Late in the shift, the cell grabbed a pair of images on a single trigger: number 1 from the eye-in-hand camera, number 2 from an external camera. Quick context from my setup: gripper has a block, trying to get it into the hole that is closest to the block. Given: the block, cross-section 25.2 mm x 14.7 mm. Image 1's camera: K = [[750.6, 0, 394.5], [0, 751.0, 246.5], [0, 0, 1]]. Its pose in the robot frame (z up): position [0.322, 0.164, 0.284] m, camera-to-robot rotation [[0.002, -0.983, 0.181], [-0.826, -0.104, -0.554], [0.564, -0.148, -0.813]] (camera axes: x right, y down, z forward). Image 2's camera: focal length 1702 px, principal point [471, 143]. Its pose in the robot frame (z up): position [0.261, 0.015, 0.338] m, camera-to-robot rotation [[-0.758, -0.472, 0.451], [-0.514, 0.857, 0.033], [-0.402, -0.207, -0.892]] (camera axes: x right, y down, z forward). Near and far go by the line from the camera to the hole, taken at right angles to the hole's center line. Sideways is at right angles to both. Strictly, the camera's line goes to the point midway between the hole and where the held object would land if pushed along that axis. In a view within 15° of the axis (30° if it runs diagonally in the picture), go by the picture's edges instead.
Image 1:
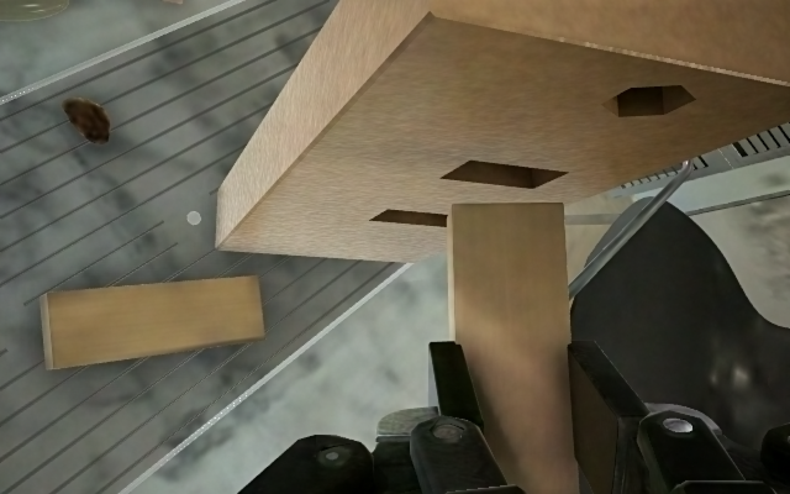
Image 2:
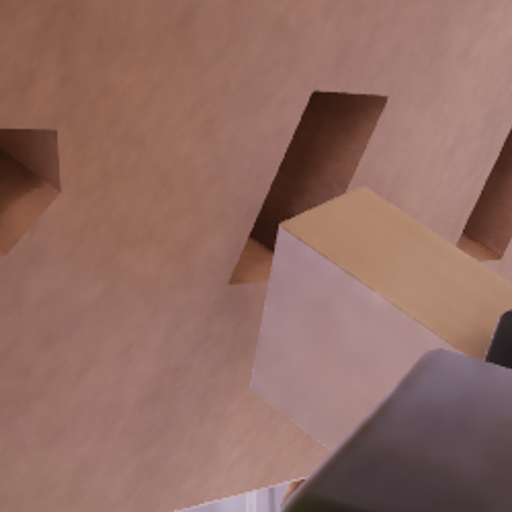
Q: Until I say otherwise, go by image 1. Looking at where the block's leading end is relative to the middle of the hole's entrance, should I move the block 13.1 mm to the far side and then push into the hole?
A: Not yet. Roll the block 20° clockwise, as seen from its rear end. Then make that move, and push it straight in.
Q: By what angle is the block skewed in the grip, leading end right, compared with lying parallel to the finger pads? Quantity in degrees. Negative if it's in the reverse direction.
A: 1
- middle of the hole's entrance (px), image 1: [503, 175]
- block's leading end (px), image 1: [502, 210]
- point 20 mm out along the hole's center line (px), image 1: [505, 253]
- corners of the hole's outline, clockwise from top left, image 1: [439, 178], [470, 160], [570, 172], [532, 188]
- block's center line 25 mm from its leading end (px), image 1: [506, 317]
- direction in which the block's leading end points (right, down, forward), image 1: [-0.01, -0.98, 0.19]
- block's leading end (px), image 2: [305, 286]
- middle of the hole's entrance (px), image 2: [309, 188]
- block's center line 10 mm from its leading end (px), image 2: [364, 329]
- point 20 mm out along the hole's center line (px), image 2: [424, 266]
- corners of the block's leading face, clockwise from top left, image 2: [277, 222], [363, 183], [329, 344], [247, 389]
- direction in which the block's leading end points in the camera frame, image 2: [-0.75, -0.47, 0.46]
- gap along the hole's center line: 12.1 mm
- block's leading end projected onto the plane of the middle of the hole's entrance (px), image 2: [236, 237]
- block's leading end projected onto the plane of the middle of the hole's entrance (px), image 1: [501, 160]
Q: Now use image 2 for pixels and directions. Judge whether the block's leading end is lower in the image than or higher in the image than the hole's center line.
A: lower
